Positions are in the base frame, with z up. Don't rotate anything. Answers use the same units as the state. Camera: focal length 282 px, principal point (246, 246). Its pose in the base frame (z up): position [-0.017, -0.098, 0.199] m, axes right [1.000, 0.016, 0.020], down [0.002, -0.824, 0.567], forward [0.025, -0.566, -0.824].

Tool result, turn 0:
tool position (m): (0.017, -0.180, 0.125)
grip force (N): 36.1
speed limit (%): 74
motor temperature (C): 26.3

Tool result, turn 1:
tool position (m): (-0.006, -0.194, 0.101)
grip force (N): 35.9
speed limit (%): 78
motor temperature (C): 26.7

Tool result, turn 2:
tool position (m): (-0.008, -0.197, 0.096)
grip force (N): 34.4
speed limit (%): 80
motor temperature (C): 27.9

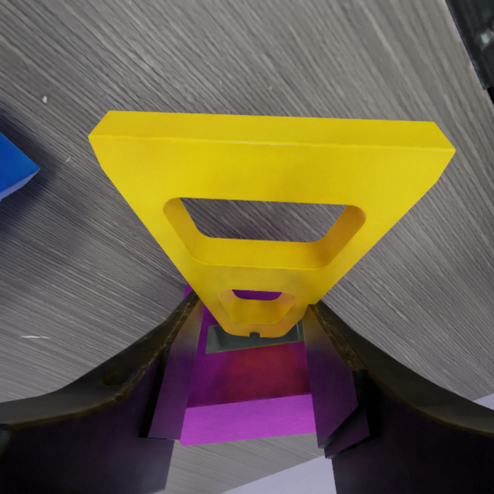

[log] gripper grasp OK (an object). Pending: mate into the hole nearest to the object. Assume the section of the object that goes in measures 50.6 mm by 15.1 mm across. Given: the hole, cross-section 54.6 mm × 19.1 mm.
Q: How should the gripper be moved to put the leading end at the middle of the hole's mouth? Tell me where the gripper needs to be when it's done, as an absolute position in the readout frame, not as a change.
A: (-0.008, -0.204, 0.096)
